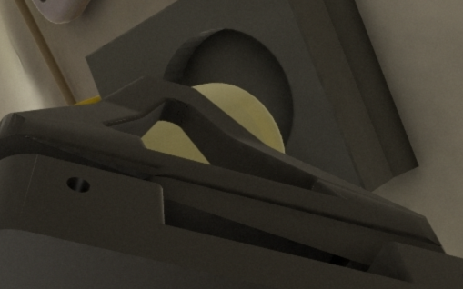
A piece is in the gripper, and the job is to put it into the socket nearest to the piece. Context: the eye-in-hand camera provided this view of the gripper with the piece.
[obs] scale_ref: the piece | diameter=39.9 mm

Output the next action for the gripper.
Tilt the piece's back end 4° to the near side, pivoting on its leading end. Shift the piece 13 mm toward the top of the picture. Then slide it straight in.
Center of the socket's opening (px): [222, 107]
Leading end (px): [225, 152]
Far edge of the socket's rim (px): [164, 127]
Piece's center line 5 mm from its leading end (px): [215, 156]
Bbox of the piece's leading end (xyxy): [171, 82, 287, 219]
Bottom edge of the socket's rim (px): [246, 180]
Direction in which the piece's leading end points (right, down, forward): [0.67, -0.23, 0.70]
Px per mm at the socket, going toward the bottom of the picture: 3.5
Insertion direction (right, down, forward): [0.63, -0.22, 0.75]
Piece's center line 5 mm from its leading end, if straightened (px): [216, 156]
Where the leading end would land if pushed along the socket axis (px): [236, 148]
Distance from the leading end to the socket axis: 13 mm
